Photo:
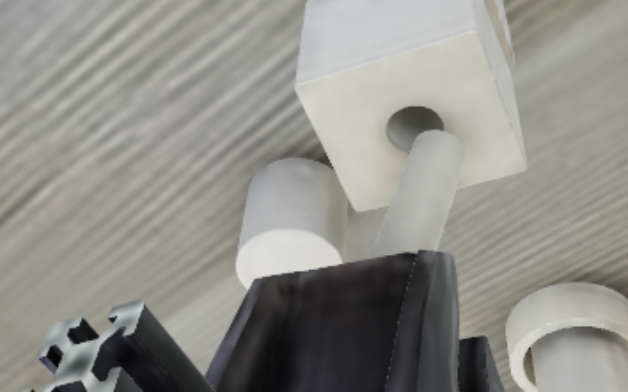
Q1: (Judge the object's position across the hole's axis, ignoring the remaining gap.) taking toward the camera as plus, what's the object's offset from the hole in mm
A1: -2 mm
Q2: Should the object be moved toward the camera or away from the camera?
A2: toward the camera
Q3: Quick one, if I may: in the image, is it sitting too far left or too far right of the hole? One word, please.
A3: right
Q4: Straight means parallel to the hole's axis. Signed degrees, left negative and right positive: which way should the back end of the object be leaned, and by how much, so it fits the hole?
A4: +17°
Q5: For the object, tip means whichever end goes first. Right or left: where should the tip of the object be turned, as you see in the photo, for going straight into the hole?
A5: left
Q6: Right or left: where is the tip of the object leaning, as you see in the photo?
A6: right
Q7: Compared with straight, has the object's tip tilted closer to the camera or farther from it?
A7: Closer to the camera.
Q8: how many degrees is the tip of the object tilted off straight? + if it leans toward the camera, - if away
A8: +6°
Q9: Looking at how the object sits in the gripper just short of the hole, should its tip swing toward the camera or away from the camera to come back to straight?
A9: Its tip should swing 6° away from the camera.
